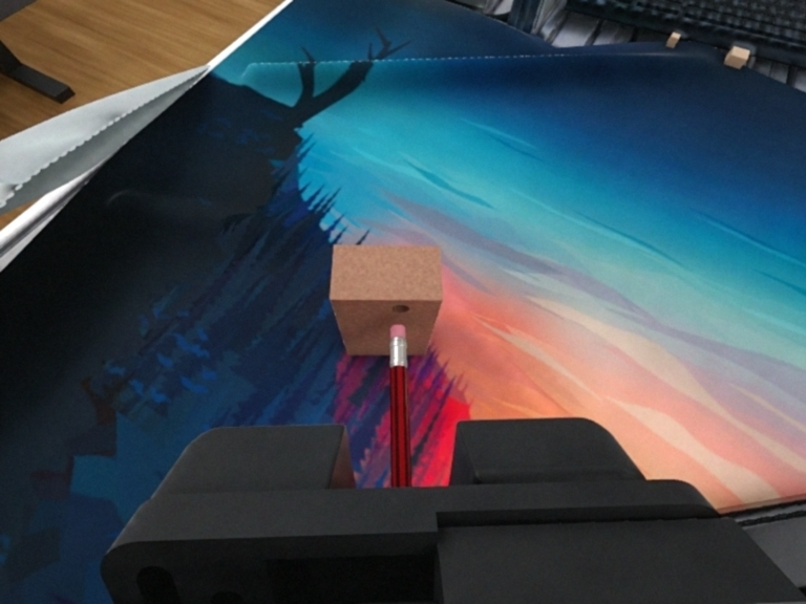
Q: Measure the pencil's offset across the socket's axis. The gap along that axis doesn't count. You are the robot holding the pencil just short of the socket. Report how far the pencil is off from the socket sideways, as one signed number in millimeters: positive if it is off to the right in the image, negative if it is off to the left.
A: -1.3 mm

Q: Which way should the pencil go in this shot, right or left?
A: It should go right.

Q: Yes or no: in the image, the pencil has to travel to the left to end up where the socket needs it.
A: No

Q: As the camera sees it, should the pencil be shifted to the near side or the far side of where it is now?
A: the near side

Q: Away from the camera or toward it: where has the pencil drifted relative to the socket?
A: Away from it

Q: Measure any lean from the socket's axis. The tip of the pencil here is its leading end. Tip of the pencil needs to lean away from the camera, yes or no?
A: No
